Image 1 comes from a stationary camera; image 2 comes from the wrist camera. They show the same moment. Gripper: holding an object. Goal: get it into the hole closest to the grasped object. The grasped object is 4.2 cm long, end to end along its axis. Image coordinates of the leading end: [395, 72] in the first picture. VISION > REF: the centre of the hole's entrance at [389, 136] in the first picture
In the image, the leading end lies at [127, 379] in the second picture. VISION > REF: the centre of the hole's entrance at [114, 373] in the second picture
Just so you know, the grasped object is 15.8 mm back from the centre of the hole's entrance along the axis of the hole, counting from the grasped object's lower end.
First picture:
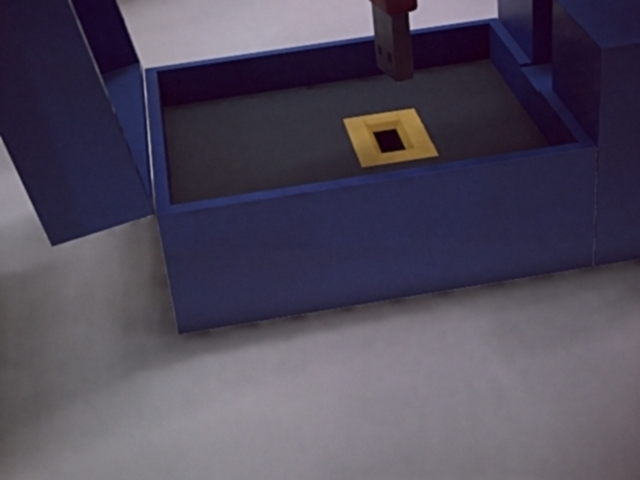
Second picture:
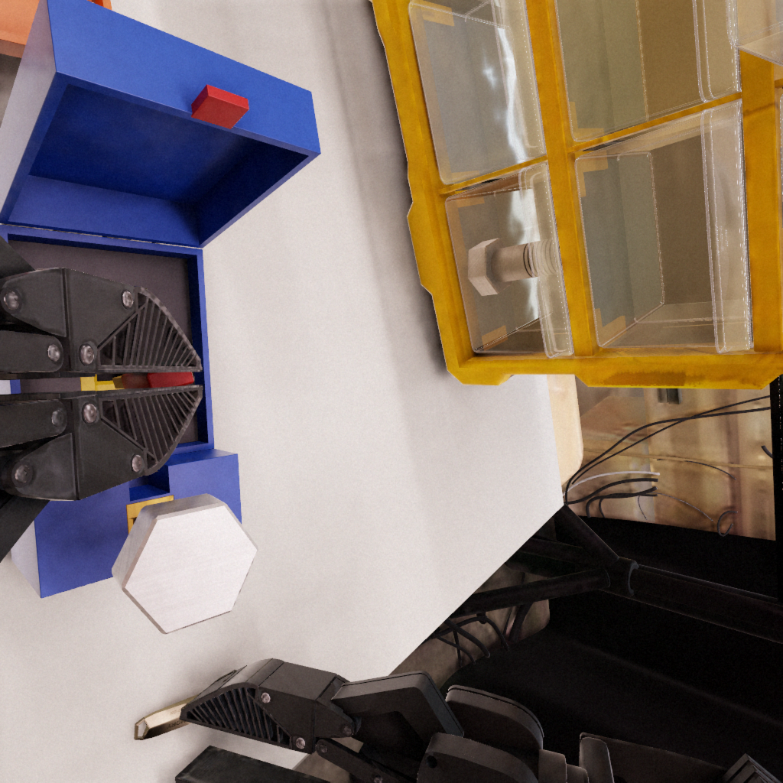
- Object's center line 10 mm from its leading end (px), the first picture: [391, 31]
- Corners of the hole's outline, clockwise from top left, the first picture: [367, 125], [398, 120], [411, 147], [379, 152]
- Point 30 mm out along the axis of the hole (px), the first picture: [380, 16]
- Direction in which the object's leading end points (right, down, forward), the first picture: [0.11, 0.85, 0.51]
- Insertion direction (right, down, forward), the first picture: [0.09, 0.85, 0.52]
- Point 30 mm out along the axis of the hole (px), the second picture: [140, 373]
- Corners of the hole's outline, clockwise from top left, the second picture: [94, 365], [131, 364], [133, 381], [96, 383]
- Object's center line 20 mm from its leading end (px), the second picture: [147, 379]
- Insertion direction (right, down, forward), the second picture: [-0.71, -0.02, 0.71]
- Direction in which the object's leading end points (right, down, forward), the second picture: [-0.72, -0.01, 0.70]
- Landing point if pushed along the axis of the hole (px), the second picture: [115, 379]
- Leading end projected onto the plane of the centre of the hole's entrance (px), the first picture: [399, 134]
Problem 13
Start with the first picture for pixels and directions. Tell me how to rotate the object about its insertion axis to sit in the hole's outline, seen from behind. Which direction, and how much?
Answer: Clockwise, 12 degrees
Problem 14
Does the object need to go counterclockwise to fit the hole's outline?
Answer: No
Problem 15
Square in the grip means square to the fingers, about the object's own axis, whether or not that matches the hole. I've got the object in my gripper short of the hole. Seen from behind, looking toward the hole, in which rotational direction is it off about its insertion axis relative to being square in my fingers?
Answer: Counter-clockwise
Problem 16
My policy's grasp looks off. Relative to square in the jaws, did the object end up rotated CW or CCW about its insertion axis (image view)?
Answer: CCW
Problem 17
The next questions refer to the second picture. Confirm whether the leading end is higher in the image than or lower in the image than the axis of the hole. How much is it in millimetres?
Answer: Lower, 2 mm
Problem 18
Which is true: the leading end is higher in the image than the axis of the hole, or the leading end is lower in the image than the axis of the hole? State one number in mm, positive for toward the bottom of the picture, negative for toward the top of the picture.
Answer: 2
